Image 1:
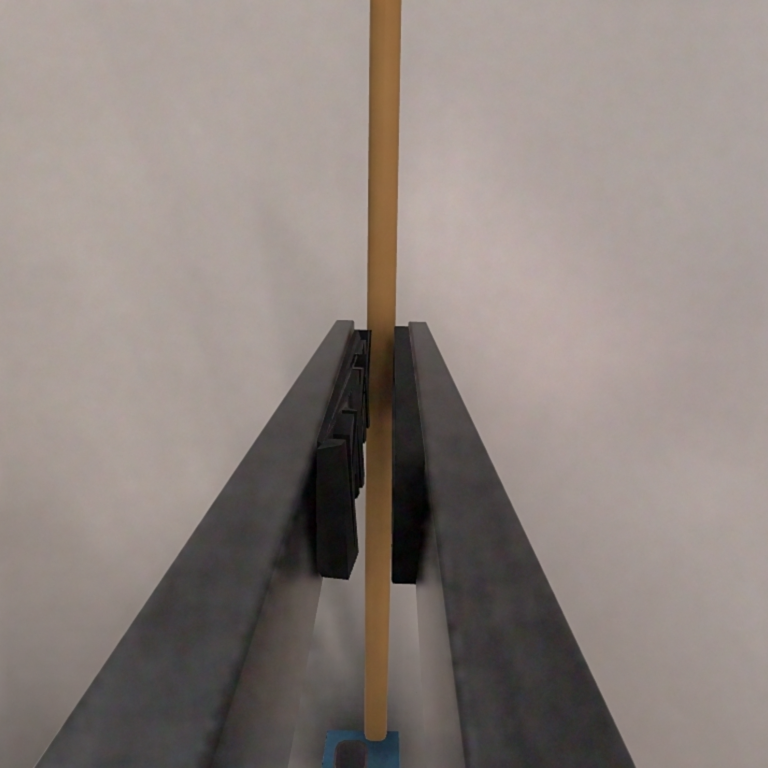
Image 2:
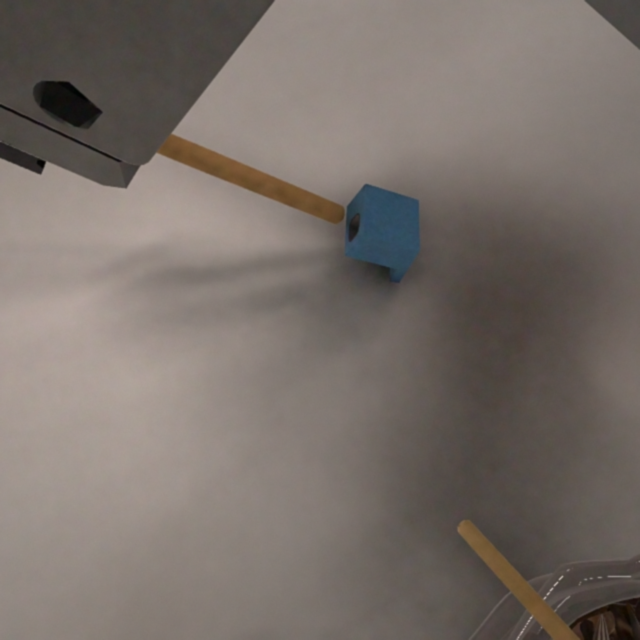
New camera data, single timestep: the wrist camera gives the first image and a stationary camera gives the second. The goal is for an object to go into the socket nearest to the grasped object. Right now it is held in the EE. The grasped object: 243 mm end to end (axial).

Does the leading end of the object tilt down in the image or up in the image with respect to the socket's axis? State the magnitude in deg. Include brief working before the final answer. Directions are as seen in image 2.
Leading end at (340, 216)
50 mm back along its center line: (224, 168)
If it were straight, that would be at (218, 181)
The difference has a component of 14.0 px up in the image
At about 2.8 px/mm, that's 14.0 / 2.8 = 5.0 mm
Its rear end leans asin(5.0 / 50) = 6° that way, so its leading end points down in the image
Final answer: down, 6°

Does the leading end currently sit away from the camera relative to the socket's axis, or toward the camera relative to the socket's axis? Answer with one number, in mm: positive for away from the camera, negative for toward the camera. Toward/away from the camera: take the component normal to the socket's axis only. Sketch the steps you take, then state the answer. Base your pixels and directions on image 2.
Image 2: leading end at (340, 216), socket at (354, 227)
Image 1: leading end at (375, 730), socket at (350, 757)
Let g be the gap along the axis, d the offset away from image 2's camera, and s the offset downward in image 2
s ≈ -2.9 mm
In image 2 it looks 6.4 mm out along the axis: 0.94 g + 0.35 d = 6.4
In image 1 it looks 8.0 mm across the axis (right is positive): 0.66 d - 0.75 s = 8.0
Solving: g = 3.5 mm, d = 8.8 mm
Final answer: 8.8

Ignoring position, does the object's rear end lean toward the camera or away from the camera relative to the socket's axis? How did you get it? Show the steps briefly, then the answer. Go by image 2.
If it were straight, the object would be seen about 71° from end-on
It's seen about 64° from end-on
Its rear end leans 71 - 64 = 7° toward the camera, so its leading end points away from the camera
Final answer: toward
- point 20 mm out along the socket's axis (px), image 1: (350, 700)
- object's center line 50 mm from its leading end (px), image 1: (377, 606)
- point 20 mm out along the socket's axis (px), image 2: (306, 214)
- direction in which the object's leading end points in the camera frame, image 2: [0.85, 0.25, 0.46]
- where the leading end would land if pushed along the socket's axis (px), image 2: (348, 218)
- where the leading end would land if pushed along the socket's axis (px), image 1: (375, 739)

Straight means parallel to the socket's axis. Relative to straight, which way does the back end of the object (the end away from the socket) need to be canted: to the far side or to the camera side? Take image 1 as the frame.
Far side
